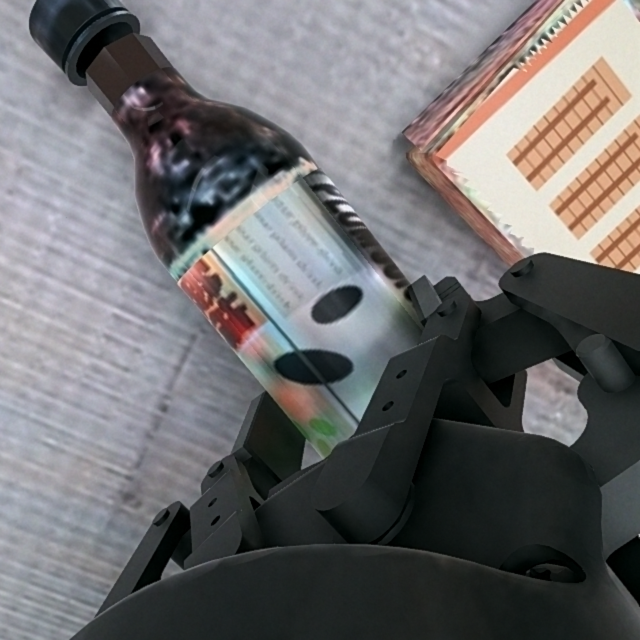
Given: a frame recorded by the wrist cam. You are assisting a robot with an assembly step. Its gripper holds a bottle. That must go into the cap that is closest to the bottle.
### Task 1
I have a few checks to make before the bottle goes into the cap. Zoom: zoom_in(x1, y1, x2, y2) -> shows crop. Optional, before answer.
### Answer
zoom_in(0, 0, 360, 360)
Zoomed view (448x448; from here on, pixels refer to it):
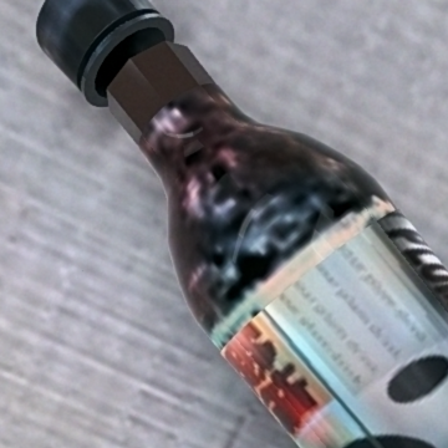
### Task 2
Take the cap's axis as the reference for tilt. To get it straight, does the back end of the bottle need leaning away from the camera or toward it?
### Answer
Away from the camera
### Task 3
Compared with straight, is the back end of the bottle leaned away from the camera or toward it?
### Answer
Toward the camera
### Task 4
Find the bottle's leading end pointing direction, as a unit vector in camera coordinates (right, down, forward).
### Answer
[-0.62, -0.77, -0.15]
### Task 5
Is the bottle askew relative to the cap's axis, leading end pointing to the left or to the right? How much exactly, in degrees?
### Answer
4° right
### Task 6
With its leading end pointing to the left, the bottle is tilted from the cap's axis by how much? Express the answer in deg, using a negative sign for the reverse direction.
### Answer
-4
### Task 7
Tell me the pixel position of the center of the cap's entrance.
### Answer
(130, 63)
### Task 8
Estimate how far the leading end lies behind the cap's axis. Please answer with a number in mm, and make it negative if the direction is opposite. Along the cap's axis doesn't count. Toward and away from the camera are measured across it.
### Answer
-14
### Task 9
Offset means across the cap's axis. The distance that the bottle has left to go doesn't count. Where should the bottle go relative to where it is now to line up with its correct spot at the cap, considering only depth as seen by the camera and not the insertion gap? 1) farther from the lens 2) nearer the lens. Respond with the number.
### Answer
1
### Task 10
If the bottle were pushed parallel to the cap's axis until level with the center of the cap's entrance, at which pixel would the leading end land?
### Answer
(113, 41)
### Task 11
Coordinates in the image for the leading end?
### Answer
(147, 78)
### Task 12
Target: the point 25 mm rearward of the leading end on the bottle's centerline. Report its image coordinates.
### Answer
(213, 160)
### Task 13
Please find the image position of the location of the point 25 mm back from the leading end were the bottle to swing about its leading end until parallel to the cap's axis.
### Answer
(219, 156)
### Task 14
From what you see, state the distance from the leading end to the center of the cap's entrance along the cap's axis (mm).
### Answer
11
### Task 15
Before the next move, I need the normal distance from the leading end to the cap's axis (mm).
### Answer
14
